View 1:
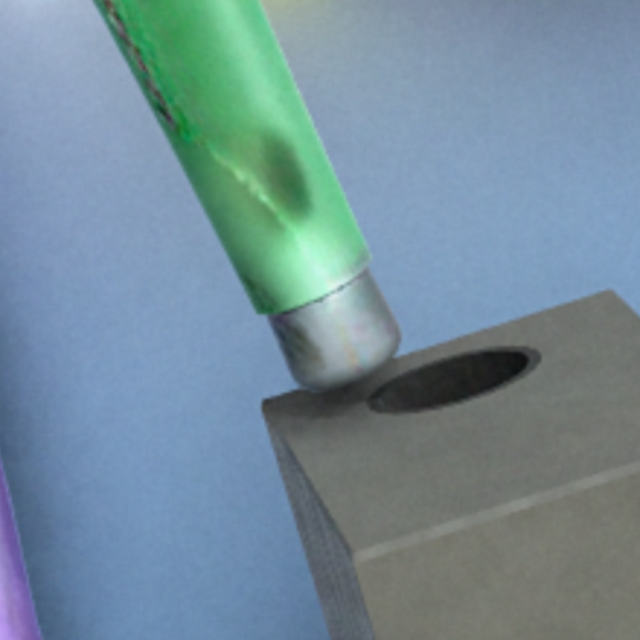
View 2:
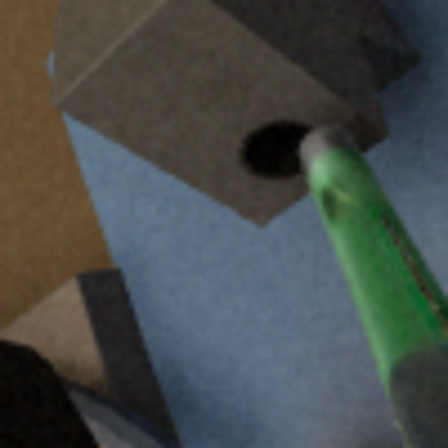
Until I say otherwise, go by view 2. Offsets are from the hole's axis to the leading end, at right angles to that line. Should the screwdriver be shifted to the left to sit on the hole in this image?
Yes
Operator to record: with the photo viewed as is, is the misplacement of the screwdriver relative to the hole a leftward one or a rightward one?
Rightward
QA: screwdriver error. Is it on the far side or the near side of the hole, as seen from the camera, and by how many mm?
Near side, 2.1 mm
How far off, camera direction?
2.1 mm too close to the camera.
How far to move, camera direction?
2.1 mm away from the camera.
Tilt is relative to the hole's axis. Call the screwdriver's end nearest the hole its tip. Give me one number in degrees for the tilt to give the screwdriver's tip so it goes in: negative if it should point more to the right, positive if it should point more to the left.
-8.6°
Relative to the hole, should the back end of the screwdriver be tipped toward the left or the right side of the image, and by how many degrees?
Toward the left side, 8.6 degrees
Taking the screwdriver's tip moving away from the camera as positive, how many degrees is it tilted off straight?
2.9°
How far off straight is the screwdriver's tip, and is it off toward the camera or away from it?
2.9°, away from the camera
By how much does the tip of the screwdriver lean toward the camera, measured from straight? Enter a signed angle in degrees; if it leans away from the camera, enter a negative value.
-2.9°
